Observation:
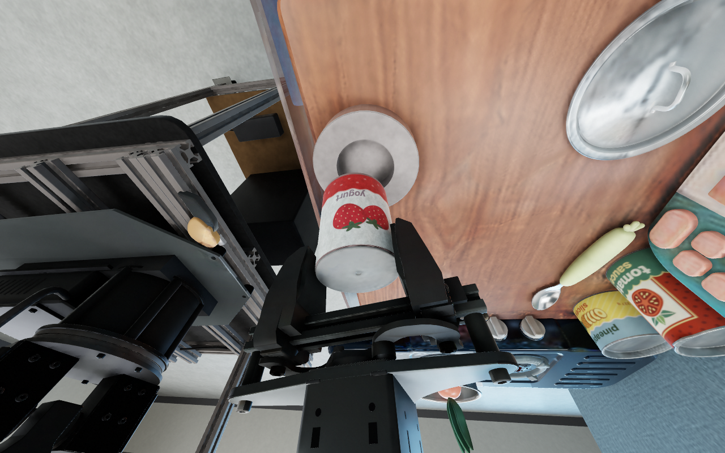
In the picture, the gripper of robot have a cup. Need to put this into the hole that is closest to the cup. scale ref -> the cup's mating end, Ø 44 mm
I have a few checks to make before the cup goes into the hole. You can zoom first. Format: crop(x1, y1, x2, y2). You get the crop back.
crop(260, 120, 470, 330)
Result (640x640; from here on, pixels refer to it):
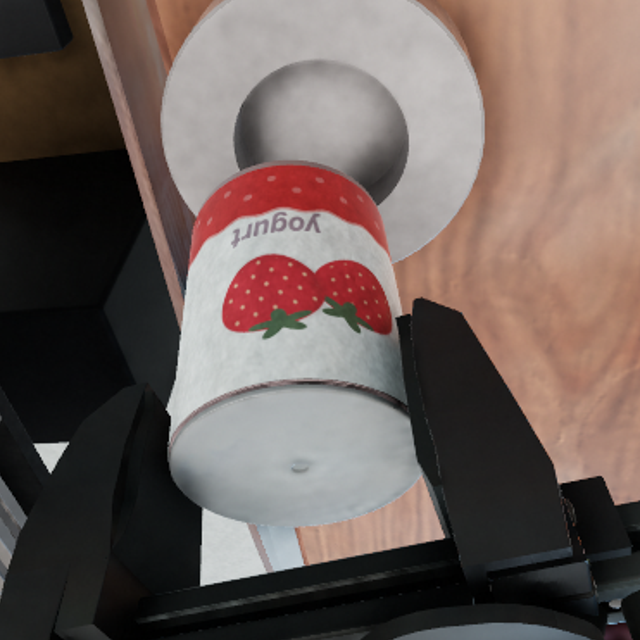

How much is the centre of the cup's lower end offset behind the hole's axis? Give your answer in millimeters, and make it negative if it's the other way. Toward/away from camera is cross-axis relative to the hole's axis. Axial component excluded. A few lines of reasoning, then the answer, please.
Leading end at (289, 239), hole at (320, 148)
Gap along the axis ≈ 31.2 mm
Pushed straight in, it lands at (300, 175)
Its miss has a component of 29.6 px away from the viewer
Scale that way ≈ 3.5 px/mm
Offset = 29.6 / 3.5 = 8.5 mm
Answer: 8.5

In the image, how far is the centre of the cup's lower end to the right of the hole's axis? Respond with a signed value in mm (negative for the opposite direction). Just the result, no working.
-4.3

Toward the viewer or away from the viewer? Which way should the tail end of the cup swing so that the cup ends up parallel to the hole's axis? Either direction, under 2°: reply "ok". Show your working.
If it were straight, the cup would be seen about 33° from end-on
It's seen about 40° from end-on
Its tail end leans 40 - 33 = 7° away from the viewer, so its leading end points toward the viewer
Answer: toward
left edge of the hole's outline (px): (233, 134)
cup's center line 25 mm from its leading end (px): (292, 318)
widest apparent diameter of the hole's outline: 176 px
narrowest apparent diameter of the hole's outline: 163 px
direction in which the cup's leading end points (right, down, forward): [-0.05, -0.73, 0.68]
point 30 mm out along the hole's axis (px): (312, 208)
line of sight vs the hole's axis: 26°
